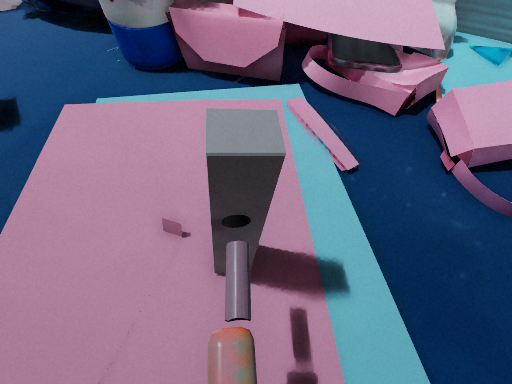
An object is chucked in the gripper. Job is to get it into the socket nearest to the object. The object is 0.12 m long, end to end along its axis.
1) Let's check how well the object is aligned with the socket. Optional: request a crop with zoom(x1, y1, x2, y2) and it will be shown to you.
zoom(150, 160, 330, 340)
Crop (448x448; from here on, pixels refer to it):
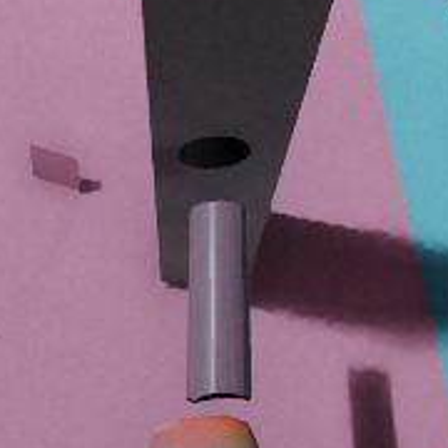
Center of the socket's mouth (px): x=214, y=153
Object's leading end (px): x=218, y=210
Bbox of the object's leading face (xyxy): [190, 199, 247, 220]
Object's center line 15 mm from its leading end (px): x=222, y=312
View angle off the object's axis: 69°
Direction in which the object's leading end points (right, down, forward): [-0.07, -0.85, 0.53]
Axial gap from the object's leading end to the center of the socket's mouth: 11.2 mm
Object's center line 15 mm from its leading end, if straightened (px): x=225, y=311
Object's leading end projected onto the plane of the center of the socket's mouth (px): x=214, y=145
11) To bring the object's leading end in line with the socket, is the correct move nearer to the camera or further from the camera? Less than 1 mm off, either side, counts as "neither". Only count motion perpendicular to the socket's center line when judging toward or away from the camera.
Further
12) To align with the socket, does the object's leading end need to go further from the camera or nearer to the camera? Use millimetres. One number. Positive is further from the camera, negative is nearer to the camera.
2.6
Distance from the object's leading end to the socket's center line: 2.6 mm
